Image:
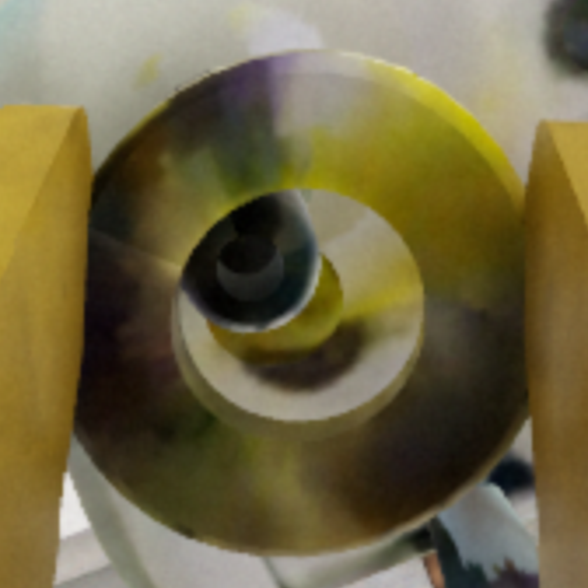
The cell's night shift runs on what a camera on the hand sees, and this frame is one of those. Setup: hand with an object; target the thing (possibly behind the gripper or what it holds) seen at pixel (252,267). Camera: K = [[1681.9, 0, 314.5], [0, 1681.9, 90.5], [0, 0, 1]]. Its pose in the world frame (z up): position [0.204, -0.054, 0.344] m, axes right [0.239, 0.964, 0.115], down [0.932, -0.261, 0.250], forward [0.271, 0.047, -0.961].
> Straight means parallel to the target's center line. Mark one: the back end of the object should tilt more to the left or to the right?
right
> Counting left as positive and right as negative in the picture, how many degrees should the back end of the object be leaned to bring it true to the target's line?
-5°
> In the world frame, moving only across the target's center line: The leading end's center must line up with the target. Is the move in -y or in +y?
-y
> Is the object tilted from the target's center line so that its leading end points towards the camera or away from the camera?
away
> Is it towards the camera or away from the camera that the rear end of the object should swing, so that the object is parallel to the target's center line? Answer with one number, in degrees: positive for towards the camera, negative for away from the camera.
-9
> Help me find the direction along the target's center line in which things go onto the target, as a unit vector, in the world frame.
[0.00, 0.00, -1.00]
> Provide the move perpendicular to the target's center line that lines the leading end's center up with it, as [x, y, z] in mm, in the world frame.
[-0.2, -2.6, 0.0]
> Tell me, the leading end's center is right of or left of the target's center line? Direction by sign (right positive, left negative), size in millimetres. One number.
2.6
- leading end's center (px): [296, 296]
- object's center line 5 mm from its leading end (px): [294, 313]
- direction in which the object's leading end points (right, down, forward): [0.01, -0.11, 0.99]
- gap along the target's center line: 7.6 mm
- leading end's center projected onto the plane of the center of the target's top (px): [285, 260]
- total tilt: 11°
